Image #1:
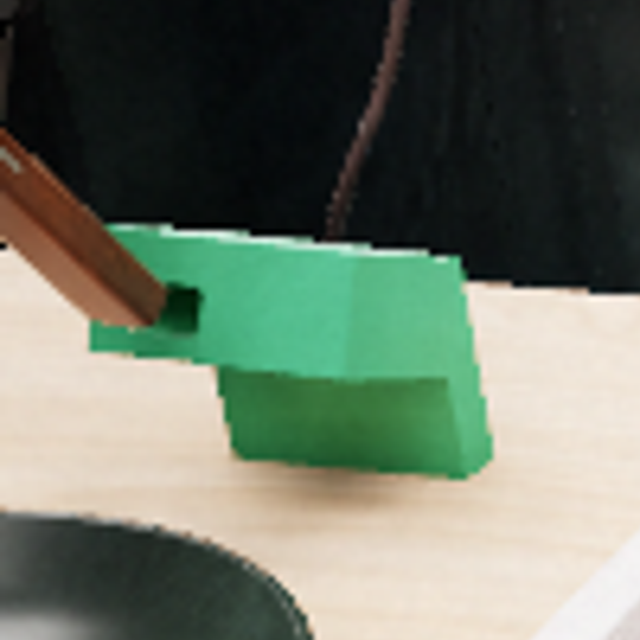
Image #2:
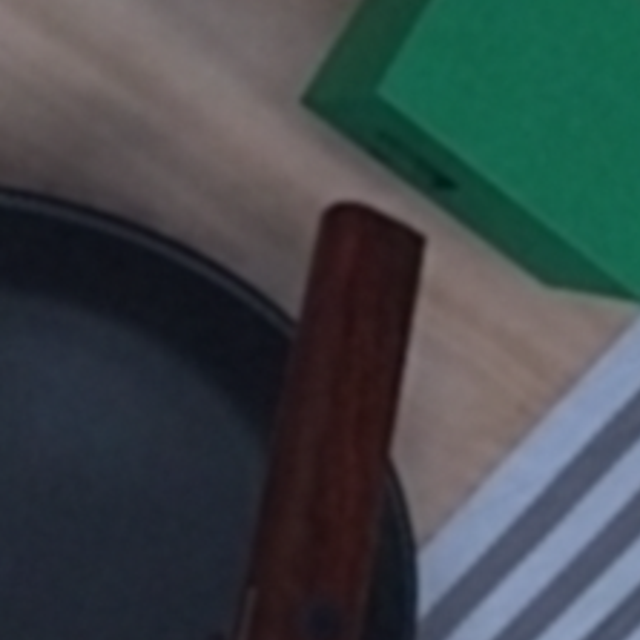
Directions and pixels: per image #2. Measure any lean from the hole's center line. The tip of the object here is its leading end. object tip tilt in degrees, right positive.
-16

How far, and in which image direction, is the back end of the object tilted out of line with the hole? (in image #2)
16° to the right

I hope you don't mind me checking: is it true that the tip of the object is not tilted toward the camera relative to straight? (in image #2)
Yes

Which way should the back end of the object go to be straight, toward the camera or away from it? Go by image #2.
Away from the camera, by 23°.
